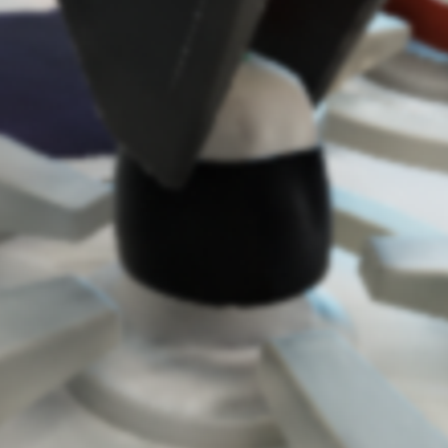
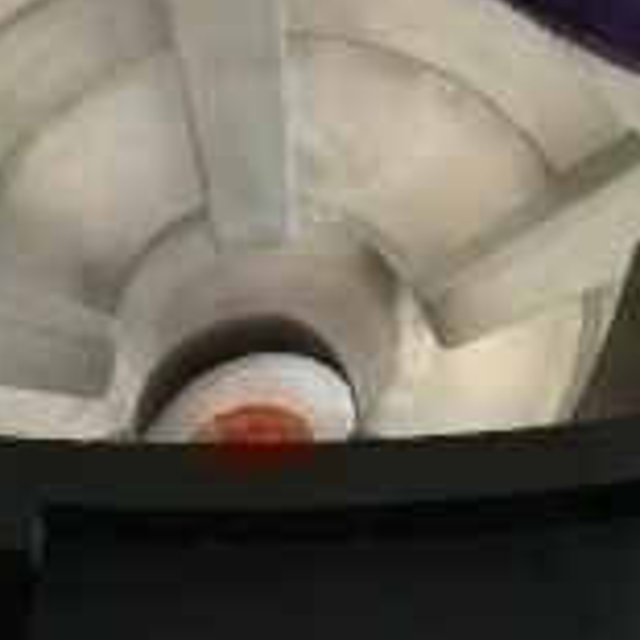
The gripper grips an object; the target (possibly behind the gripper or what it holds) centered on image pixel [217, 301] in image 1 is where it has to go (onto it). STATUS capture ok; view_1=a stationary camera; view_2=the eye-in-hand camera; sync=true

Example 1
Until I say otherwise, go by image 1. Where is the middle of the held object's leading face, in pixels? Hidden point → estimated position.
(218, 264)
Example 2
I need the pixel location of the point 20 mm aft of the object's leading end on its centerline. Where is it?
(218, 125)
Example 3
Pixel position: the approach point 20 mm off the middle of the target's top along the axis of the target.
(230, 185)
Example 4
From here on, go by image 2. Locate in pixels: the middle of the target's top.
(271, 366)
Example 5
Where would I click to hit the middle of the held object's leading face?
(237, 414)
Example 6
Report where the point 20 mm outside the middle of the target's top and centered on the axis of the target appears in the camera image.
(280, 425)
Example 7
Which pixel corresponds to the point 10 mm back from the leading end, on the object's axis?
(243, 435)
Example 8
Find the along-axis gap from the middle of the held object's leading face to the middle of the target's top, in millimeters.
10 mm
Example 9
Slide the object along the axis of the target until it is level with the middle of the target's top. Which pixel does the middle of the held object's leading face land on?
(235, 385)
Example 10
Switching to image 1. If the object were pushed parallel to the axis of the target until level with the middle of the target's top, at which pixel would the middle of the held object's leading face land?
(212, 322)
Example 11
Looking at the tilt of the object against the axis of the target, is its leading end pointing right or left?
right
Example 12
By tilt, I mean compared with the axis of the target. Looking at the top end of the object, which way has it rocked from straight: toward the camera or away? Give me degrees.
Away from the camera, 8.5°
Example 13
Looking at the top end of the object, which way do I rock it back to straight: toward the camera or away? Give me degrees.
Toward the camera, 8.5°
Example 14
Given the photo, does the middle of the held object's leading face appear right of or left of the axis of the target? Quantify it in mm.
0 mm
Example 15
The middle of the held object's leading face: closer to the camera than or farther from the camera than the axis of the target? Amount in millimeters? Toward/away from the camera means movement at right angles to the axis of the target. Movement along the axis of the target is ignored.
closer, 6 mm
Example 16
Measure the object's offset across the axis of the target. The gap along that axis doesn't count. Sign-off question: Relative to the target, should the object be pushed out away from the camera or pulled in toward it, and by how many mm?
Out away from the camera, 6 mm
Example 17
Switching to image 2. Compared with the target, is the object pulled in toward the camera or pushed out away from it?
Pushed out
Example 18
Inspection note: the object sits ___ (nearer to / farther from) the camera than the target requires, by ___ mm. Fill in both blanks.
Farther from, 3 mm
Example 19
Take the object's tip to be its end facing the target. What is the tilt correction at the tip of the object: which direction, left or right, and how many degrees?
Right, 4.5°
